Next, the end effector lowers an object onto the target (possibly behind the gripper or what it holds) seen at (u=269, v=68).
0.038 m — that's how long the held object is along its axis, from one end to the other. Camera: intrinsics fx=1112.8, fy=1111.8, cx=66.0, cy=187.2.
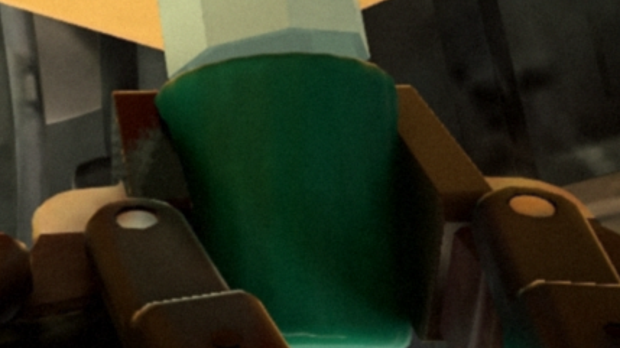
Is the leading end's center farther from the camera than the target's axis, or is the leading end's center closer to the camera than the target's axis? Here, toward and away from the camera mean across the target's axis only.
Farther
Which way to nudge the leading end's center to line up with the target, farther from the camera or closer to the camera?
Closer
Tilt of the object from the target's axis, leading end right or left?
Right
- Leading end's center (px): (272, 89)
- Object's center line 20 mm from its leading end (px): (279, 224)
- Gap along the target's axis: 2.3 mm
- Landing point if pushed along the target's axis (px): (270, 74)
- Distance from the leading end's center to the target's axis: 2.6 mm
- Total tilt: 6°
